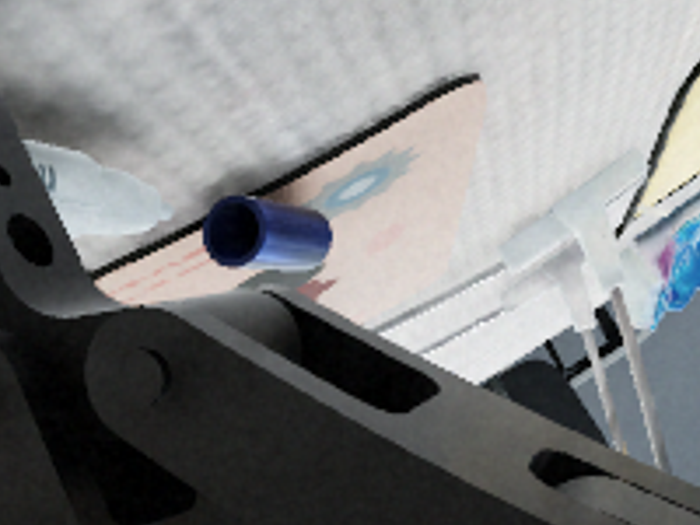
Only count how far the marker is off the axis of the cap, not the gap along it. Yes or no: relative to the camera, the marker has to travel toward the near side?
No
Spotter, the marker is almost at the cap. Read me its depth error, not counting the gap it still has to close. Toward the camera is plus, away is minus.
+6 mm
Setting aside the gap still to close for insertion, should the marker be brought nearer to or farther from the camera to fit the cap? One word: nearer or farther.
farther
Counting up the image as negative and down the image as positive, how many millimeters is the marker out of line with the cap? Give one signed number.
-2 mm
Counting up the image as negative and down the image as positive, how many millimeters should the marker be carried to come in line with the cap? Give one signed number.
+2 mm
